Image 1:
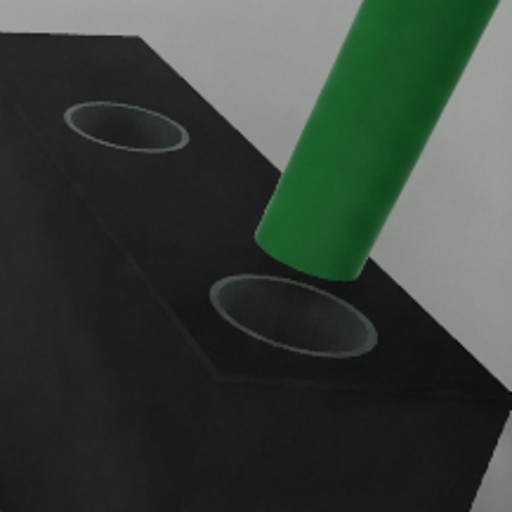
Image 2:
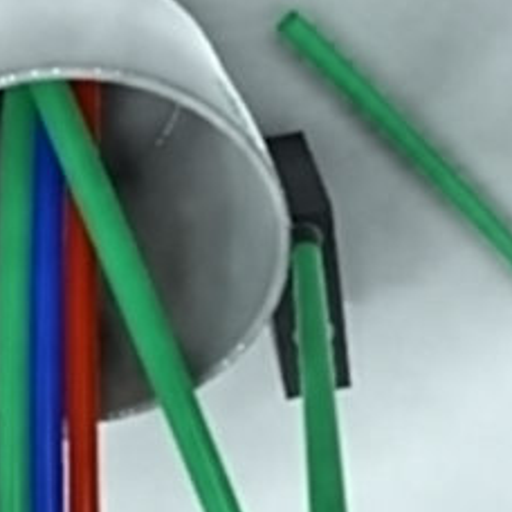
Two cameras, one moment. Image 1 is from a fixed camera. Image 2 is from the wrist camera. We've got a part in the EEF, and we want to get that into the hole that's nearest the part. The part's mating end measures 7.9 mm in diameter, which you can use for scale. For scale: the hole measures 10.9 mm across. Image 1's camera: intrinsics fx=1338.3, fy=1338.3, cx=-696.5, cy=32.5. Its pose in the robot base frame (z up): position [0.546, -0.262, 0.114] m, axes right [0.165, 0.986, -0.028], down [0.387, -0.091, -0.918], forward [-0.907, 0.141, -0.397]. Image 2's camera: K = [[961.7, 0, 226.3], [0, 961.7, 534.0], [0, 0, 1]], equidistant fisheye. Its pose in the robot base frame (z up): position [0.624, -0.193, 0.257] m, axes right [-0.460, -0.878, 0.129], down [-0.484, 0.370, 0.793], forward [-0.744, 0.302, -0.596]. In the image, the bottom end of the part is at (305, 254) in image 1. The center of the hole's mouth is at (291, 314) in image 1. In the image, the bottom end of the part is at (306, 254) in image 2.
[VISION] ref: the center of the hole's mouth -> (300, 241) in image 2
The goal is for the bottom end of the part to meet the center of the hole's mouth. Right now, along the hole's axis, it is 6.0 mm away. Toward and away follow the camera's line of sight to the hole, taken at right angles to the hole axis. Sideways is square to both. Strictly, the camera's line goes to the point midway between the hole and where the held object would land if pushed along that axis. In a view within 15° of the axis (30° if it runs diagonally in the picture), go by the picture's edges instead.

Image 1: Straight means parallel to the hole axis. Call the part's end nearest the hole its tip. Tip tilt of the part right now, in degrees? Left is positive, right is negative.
+6.4°

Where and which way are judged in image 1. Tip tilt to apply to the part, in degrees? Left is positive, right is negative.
-6.4°

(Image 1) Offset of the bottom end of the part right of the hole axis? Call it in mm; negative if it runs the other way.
-0.3
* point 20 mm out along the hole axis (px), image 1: (357, 107)
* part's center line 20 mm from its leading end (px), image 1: (410, 41)
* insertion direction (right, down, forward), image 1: [0.03, 0.92, 0.40]
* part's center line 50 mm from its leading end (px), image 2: (317, 385)
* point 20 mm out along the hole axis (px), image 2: (315, 285)
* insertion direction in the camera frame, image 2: [-0.13, -0.79, 0.60]
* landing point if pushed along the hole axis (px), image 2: (302, 241)
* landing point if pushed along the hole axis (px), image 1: (287, 313)
